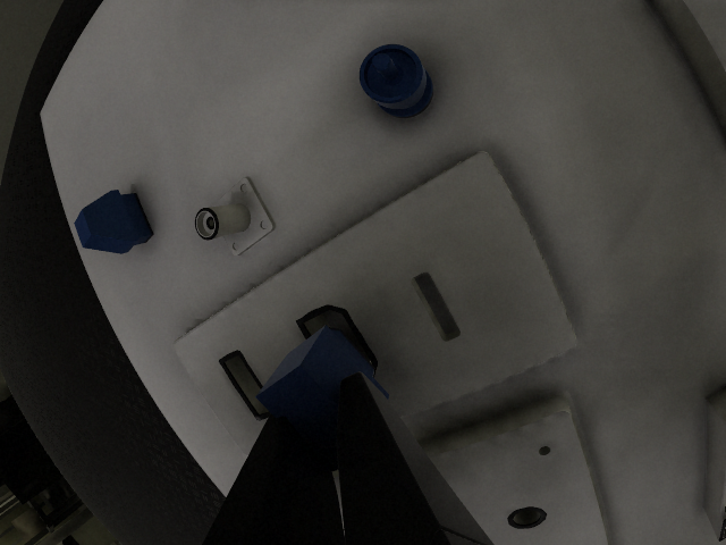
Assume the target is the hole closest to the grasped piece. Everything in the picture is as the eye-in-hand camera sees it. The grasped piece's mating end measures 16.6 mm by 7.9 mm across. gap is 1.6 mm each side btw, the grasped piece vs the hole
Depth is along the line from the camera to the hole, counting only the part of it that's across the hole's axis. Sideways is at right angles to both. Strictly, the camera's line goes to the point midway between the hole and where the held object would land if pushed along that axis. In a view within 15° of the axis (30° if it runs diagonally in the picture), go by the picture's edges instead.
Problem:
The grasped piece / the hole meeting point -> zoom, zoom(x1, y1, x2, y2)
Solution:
zoom(250, 280, 460, 490)
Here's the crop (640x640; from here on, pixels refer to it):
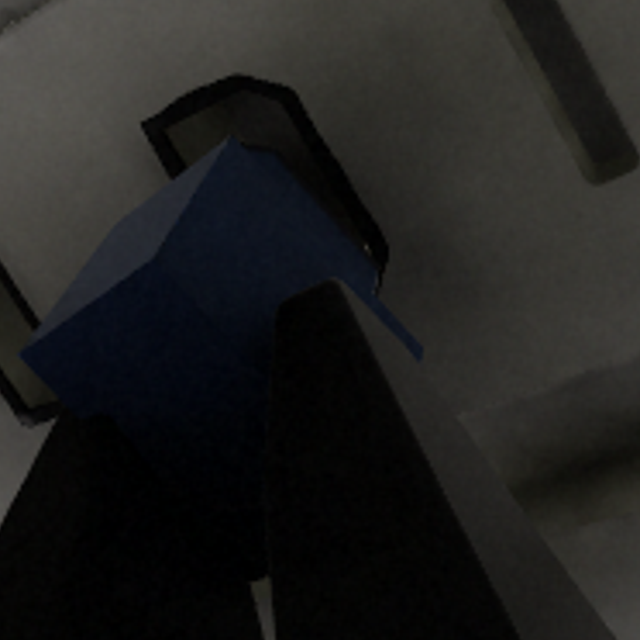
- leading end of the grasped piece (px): (291, 233)
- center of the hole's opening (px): (271, 204)
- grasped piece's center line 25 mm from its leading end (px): (213, 421)
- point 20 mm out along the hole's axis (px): (167, 326)
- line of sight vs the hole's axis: 34°
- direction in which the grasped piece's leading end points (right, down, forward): [0.14, -0.23, 0.96]
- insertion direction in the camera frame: [0.30, -0.24, 0.92]
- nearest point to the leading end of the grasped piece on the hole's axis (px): (249, 231)
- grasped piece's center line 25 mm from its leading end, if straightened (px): (150, 414)
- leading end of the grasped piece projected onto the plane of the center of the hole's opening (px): (311, 206)

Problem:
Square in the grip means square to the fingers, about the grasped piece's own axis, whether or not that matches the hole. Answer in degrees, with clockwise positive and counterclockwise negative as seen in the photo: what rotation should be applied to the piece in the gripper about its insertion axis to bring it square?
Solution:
+9°

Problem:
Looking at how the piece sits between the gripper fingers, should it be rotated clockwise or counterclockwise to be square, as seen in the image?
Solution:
Clockwise

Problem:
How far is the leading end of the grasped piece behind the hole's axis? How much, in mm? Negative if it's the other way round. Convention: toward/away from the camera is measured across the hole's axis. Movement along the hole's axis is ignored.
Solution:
-2.4

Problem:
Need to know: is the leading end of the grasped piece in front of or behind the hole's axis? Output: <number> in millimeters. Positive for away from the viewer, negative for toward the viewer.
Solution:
-2.4

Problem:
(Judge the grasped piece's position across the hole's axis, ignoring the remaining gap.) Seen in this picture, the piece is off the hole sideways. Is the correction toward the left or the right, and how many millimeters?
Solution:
Toward the left, 2.7 mm

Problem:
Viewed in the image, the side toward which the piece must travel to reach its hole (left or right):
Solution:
Left

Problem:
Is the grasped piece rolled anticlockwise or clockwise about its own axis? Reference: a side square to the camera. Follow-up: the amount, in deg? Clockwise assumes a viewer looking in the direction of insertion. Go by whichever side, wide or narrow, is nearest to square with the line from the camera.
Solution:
clockwise, 29°

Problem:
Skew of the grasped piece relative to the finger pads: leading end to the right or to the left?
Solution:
right

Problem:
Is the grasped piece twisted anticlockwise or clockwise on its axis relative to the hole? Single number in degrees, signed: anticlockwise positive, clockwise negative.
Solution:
9

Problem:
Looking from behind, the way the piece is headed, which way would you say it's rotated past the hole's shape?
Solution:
Counterclockwise.

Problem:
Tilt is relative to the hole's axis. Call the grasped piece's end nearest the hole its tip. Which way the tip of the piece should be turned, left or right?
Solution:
It should be turned to the right.

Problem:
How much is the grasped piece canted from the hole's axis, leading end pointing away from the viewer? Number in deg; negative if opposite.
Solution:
6
